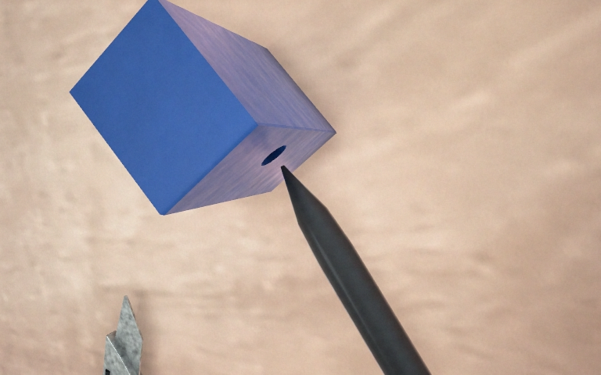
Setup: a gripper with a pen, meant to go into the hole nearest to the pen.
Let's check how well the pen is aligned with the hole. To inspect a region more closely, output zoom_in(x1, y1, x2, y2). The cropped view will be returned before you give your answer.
zoom_in(220, 90, 380, 250)
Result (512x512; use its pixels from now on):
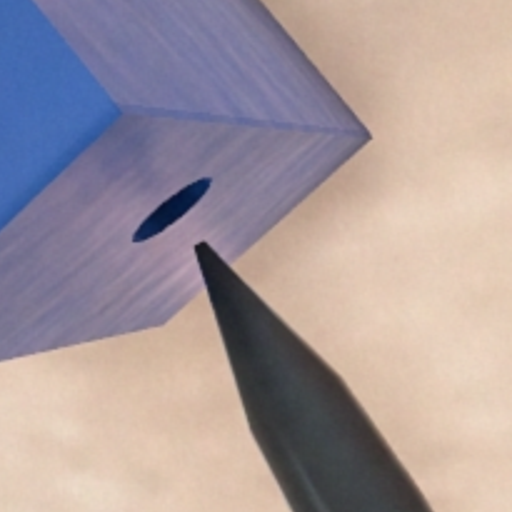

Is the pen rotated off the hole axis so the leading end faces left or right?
Right

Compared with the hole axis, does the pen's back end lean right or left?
Left
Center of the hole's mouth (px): (172, 210)
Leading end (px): (199, 244)
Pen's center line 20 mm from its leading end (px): (338, 475)
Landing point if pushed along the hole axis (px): (175, 214)
